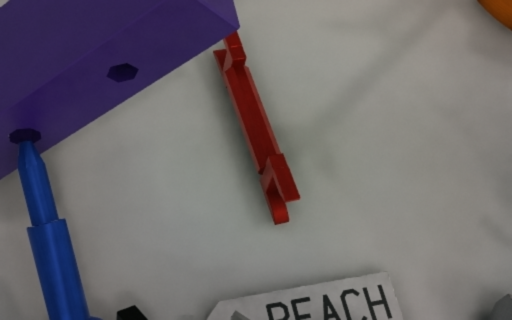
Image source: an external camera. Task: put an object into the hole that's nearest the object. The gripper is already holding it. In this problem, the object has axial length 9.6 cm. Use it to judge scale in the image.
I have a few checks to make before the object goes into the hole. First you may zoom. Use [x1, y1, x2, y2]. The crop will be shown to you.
[0, 110, 130, 240]
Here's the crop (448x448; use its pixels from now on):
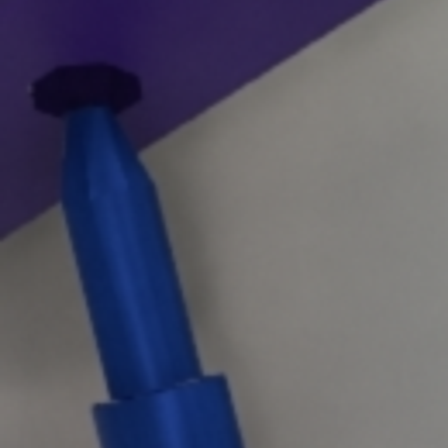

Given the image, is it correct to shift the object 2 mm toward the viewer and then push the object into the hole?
No. Swing the object's rear end 9° to the left and 26° toward the viewer, pivoting on its leading end. Then make that move, and push it straight in.
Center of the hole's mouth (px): x=86, y=92
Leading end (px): x=85, y=108
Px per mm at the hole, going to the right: 10.7

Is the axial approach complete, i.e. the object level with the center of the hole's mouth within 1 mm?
Yes
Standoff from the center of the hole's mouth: 1 mm
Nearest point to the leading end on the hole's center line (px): x=86, y=100
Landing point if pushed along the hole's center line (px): x=85, y=100
